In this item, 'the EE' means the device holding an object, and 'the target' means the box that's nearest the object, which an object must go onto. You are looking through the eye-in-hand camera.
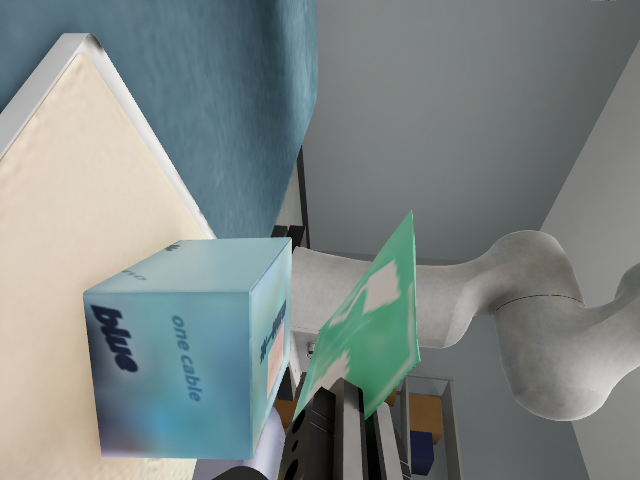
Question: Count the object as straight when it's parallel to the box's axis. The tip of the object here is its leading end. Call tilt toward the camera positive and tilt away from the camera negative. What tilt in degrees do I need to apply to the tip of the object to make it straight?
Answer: -16°

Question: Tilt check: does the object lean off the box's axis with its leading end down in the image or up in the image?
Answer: up

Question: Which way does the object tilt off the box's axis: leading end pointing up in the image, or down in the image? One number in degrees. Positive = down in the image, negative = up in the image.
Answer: -23

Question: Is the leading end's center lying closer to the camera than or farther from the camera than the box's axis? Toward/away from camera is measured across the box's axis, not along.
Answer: closer

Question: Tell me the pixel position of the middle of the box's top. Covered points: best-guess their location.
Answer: [275, 332]

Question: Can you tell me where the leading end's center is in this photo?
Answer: [336, 332]

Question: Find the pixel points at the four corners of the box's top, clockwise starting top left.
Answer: [292, 236], [290, 358], [252, 461], [250, 288]

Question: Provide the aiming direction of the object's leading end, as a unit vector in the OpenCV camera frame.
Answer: [-0.86, -0.50, -0.05]

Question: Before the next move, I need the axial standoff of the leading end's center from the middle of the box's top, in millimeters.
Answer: 30

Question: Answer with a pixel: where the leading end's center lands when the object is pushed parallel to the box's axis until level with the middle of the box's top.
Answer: [265, 326]

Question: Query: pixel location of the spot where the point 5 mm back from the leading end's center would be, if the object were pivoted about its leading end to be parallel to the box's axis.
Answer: [348, 333]
